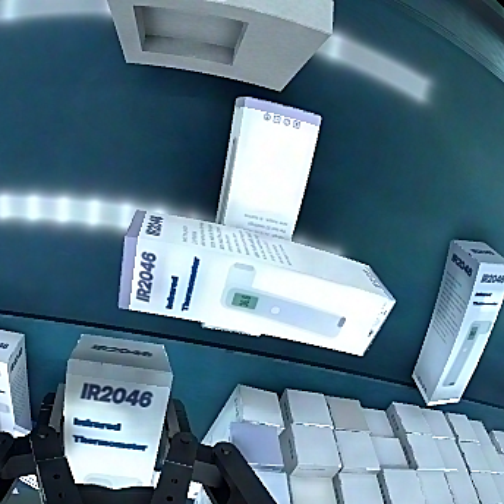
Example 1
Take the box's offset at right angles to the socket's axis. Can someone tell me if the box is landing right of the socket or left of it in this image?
It's landing left of it.

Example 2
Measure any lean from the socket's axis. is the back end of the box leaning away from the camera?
no
